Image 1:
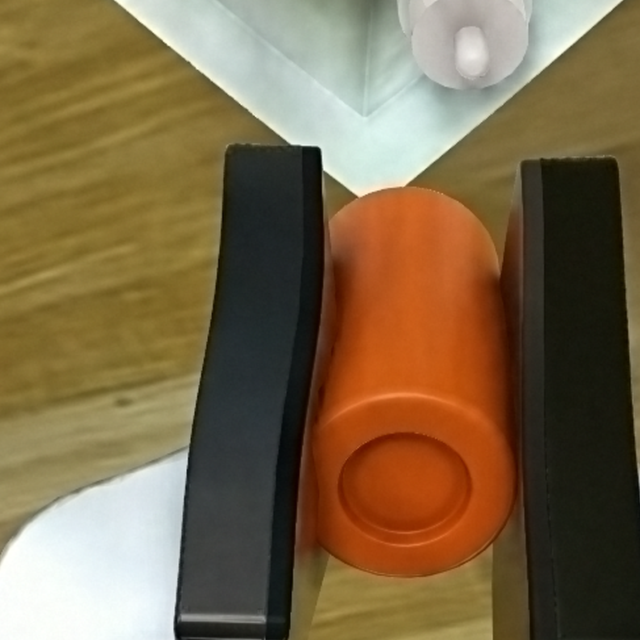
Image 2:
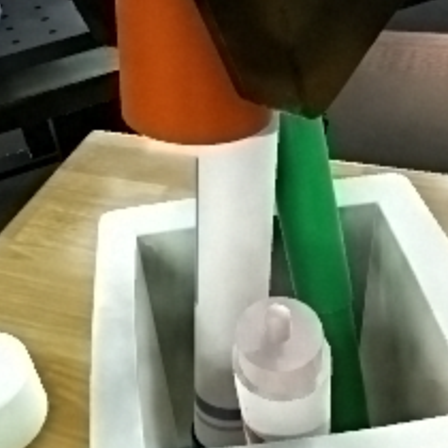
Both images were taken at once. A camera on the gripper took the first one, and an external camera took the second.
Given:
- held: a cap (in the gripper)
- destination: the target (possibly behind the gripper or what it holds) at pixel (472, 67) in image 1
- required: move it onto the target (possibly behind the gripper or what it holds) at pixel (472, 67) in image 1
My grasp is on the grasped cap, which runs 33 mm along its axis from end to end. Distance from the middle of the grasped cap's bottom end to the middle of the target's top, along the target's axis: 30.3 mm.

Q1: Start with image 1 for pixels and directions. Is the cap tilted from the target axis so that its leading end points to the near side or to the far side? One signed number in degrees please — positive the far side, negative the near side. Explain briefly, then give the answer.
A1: If it were straight, the cap would be seen about 34° from end-on
It's seen about 25° from end-on
Its tail end leans 34 - 25 = 9° to the near side, so its leading end points to the far side
Final answer: 9
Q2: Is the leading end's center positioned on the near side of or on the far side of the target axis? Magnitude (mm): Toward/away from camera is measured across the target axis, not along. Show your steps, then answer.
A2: Image 1: leading end at [404, 272], target at [472, 67]
Image 2: leading end at [197, 112], target at [277, 309]
Let g be the gap along the axis, d the offset away from image 1's camera, and s the offset to the right in image 1
s ≈ -6.5 mm
In image 1 it looks 16.7 mm out along the axis: 0.45 g + 0.89 d + 0.04 s = 16.7
In image 2 it looks 20.4 mm out along the axis: 0.66 g - 0.62 d - 0.42 s = 20.4
Solving: g = 30.3 mm, d = 3.7 mm
Final answer: far side, 3.7 mm
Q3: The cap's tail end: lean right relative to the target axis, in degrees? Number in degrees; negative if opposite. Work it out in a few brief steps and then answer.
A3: Leading end at [404, 272]
30 mm back along its center line: [404, 466]
If it were straight, that would be at [398, 522]
The difference has a component of 7.8 px right
At about 14.91 px/mm, that's 7.8 / 14.91 = 0.5 mm
Its tail end leans asin(0.5 / 30) = 1° that way, so its leading end points left
Final answer: 1
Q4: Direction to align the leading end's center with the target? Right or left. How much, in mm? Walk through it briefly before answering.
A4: Leading end at [404, 272], target at [472, 67]
Gap along the axis ≈ 30.3 mm
Pushed straight on, it lands at [408, 103]
Its miss has a component of 64.8 px left
Scale that way ≈ 9.97 px/mm
Offset = 64.8 / 9.97 = 6.5 mm
Final answer: right, 6.5 mm
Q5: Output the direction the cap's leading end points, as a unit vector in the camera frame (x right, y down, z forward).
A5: [0.02, -0.45, 0.89]
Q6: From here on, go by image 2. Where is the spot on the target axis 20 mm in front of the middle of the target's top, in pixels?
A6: [273, 189]
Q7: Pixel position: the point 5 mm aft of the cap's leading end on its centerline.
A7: [198, 66]
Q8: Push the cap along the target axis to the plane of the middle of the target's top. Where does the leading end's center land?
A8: [220, 307]
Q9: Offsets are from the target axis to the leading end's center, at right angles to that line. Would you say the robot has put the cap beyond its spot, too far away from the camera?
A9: Yes
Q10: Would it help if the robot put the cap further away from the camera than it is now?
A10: No
